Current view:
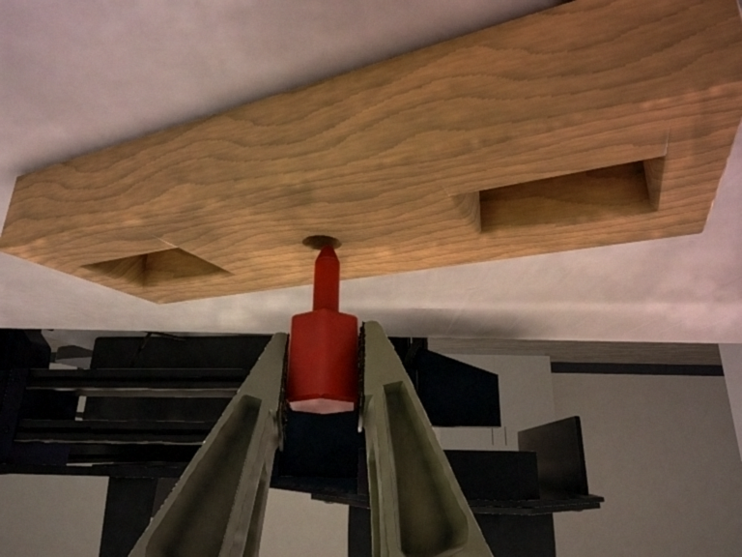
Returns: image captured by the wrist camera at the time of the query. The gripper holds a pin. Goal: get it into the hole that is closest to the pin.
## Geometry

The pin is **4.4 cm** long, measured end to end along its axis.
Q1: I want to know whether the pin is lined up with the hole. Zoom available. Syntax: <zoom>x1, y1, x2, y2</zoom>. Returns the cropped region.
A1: <zoom>230, 190, 390, 350</zoom>
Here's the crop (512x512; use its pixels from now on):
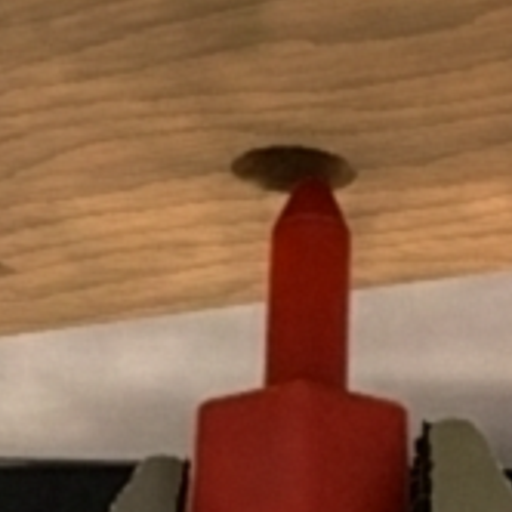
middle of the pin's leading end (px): [312, 184]
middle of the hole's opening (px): [294, 170]
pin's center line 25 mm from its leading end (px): [303, 455]
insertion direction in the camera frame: [0.02, -0.95, 0.32]
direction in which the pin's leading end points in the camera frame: [-0.01, -0.90, 0.44]
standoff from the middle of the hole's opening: 1.2 mm
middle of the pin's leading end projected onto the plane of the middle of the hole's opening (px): [313, 172]
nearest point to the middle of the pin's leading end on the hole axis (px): [293, 183]
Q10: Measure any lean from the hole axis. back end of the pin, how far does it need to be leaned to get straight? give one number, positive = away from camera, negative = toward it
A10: +7°
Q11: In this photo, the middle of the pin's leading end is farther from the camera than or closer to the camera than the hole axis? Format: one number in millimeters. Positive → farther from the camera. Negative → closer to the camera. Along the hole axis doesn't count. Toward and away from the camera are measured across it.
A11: 0.0
